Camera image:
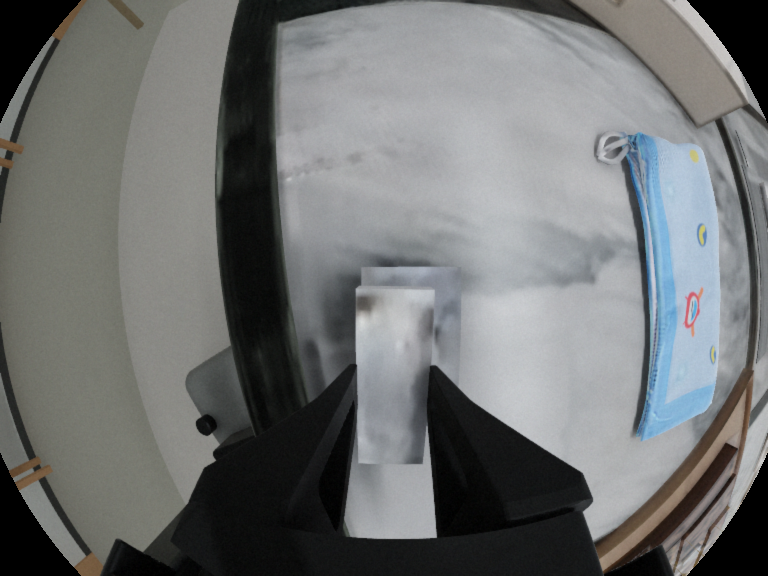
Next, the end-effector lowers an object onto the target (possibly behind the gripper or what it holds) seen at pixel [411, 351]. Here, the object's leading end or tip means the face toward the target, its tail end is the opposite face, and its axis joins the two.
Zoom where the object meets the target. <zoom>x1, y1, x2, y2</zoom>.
<zoom>240, 160, 550, 470</zoom>
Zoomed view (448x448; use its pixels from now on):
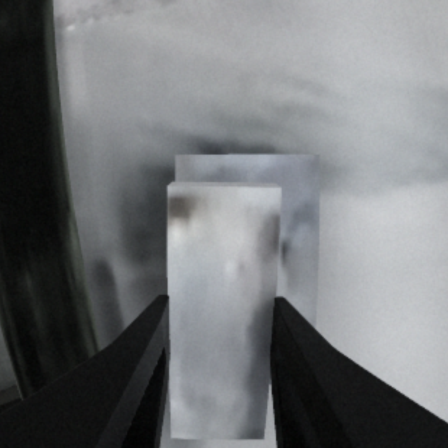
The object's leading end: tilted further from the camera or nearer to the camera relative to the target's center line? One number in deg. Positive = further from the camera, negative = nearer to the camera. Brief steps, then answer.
If it were straight, the object would be seen about 19° from end-on
It's seen about 24° from end-on
Its tail end leans 24 - 19 = 5° further from the camera, so its leading end points nearer to the camera
=> -5
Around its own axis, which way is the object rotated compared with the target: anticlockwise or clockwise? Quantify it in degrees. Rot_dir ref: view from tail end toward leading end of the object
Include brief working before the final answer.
Across its leading end, its midline runs from (172, 312) to (269, 314)
Matched to the target, that would run from (172, 313) to (269, 313)
So it's rolled about 1° clockwise
=> Clockwise, 1 deg
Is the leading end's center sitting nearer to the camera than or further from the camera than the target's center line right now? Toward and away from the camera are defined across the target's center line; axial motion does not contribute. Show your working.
Leading end at (220, 314), target at (248, 277)
Gap along the axis ≈ 8.5 mm
Pushed straight on, it lands at (220, 305)
Its miss has a component of 23.9 px further from the camera
Scale that way ≈ 3.01 px/mm
Offset = 23.9 / 3.01 = 7.9 mm
=> Further
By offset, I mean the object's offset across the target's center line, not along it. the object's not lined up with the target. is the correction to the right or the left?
to the right
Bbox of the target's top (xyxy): [174, 153, 320, 386]
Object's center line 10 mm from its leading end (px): (221, 328)
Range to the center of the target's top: 13.2 cm
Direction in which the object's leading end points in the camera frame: [0.02, -0.10, 0.99]
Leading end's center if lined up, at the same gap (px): (250, 284)
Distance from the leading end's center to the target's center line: 12.8 mm
